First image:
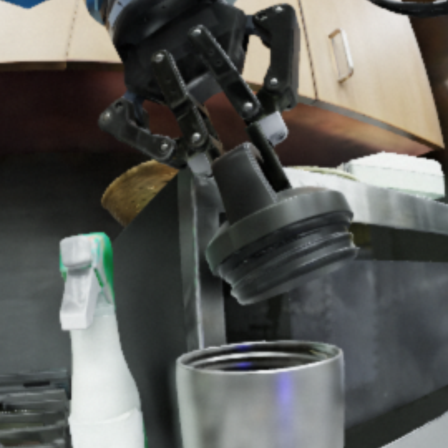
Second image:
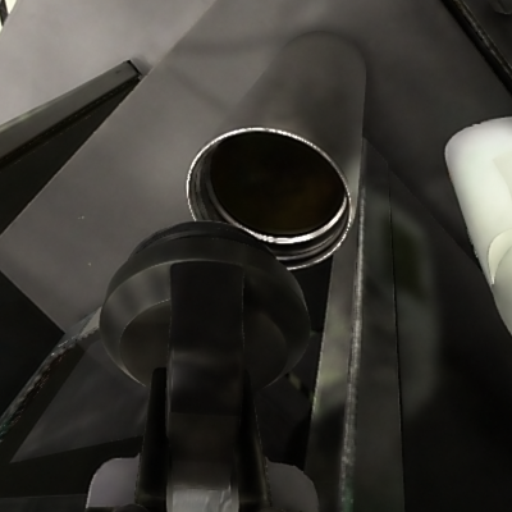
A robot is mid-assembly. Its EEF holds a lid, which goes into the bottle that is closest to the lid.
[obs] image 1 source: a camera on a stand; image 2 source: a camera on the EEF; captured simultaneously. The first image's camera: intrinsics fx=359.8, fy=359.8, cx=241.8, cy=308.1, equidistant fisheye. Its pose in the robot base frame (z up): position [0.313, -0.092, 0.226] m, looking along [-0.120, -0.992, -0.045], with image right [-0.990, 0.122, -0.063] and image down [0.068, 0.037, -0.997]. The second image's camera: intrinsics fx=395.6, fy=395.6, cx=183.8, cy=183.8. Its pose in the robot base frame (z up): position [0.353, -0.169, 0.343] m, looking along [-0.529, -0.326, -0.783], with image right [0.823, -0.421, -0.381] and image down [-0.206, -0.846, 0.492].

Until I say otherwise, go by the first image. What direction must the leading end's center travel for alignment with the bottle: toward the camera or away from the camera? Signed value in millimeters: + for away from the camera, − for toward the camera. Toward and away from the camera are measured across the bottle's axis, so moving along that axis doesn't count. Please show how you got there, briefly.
The first image: leading end at (300, 282), bottle at (259, 353)
The second image: leading end at (203, 277), bottle at (263, 205)
Let g be the gap along the axis, d the offset away from the first image's camera, and s the offset to the right in the first image
s ≈ 20.6 mm
In the first image it looks 33.2 mm out along the axis: 0.98 g + 0.17 d - 0.01 s = 33.2
In the second image it looks 37.5 mm out along the axis: 0.58 g + 0.73 d + 0.37 s = 37.5
Solving: g = 31.3 mm, d = 16.1 mm
So: -16.1
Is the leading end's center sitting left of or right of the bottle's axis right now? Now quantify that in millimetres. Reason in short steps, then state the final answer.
Leading end at (300, 282), bottle at (259, 353)
Gap along the axis ≈ 31.0 mm
Pushed straight in, it lands at (303, 345)
Its miss has a component of 44.1 px right
Scale that way ≈ 2.14 px/mm
Offset = 44.1 / 2.14 = 20.6 mm
So: 20.6 mm right
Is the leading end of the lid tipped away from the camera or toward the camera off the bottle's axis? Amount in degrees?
4° toward
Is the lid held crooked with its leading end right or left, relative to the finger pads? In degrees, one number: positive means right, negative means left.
-1
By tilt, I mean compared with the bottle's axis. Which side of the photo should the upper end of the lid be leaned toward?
The right.
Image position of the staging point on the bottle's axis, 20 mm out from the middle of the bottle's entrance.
(256, 309)
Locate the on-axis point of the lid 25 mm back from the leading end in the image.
(280, 235)
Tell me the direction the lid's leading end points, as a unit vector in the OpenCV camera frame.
[0.37, 0.93, -0.06]
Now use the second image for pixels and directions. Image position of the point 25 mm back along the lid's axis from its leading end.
(202, 327)
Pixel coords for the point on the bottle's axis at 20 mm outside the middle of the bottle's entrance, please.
(251, 232)
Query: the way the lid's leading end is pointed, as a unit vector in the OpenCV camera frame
[0.05, -0.52, 0.85]
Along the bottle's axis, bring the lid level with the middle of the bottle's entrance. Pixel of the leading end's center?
(225, 234)
